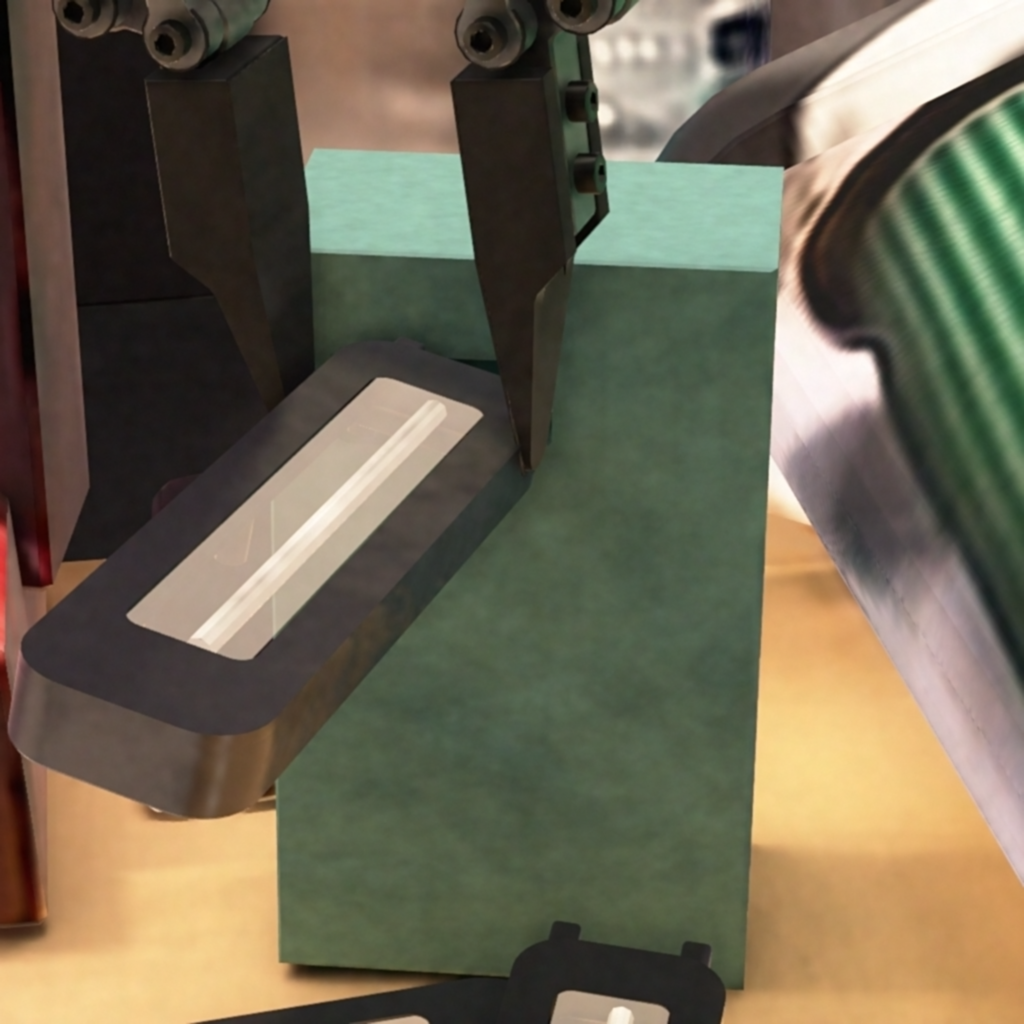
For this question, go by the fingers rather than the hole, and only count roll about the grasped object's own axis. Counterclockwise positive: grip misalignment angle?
-18°
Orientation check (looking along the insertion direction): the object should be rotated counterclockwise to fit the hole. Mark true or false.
True
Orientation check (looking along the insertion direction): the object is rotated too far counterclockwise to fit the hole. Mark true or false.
False
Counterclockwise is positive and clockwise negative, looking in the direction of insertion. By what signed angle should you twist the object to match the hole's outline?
+11°
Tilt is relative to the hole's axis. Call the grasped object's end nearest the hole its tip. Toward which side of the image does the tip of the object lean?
Right
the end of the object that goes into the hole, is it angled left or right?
right
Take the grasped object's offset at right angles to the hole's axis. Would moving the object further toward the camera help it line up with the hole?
No
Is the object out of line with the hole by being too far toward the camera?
Yes
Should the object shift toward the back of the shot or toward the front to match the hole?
Toward the back
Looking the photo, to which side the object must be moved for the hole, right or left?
Left
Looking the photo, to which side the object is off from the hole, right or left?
Right
